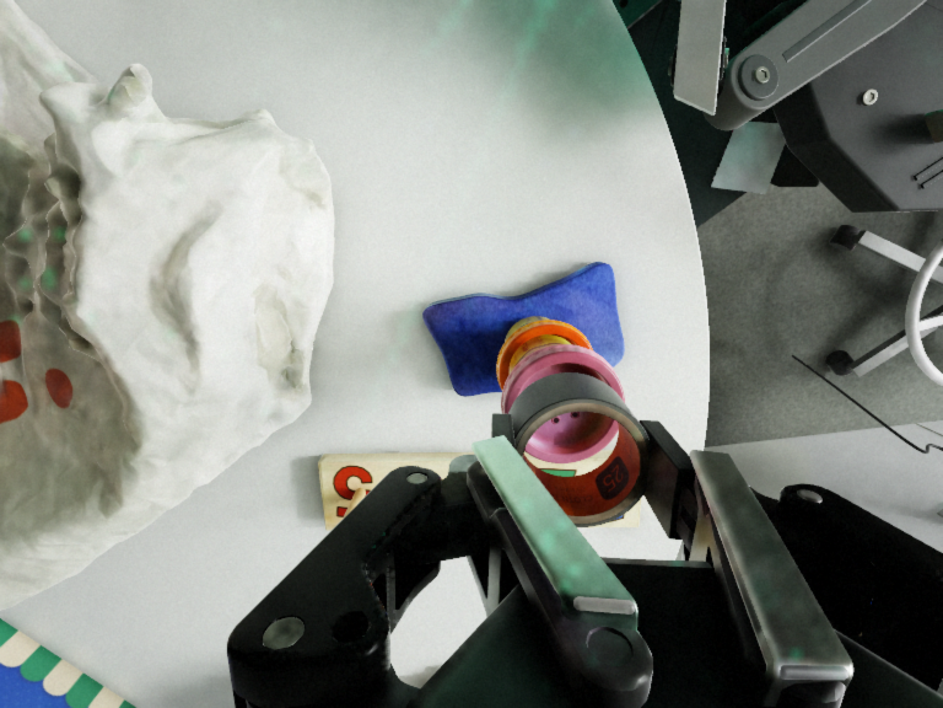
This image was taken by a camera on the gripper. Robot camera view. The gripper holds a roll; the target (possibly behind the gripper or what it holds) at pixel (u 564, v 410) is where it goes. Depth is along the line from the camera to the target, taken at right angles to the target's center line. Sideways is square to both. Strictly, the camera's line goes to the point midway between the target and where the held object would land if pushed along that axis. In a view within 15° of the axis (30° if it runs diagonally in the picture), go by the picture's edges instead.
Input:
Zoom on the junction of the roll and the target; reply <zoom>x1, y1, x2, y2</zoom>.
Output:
<zoom>410, 270, 670, 530</zoom>
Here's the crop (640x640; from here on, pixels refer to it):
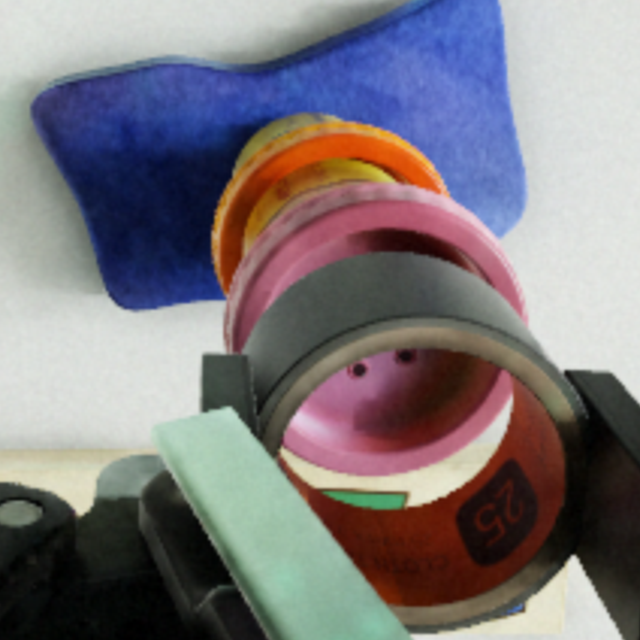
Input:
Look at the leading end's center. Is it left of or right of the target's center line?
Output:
Left
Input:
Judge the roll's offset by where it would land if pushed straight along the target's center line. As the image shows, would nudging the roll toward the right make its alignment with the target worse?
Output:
No
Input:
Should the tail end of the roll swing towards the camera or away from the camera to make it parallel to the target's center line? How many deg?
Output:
Away, 1 degree
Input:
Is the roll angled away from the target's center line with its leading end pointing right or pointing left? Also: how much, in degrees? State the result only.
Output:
Right, 1 degree
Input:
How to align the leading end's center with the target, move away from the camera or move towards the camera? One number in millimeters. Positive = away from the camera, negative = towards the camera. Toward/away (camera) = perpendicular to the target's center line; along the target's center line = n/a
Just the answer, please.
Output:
-0.1
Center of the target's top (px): [380, 345]
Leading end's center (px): [387, 396]
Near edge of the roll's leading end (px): [326, 262]
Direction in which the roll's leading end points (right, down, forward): [0.03, -0.26, 0.96]
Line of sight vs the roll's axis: 26 degrees
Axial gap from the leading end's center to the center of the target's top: 17.4 mm
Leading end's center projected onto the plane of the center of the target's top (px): [367, 351]
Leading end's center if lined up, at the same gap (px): [401, 389]
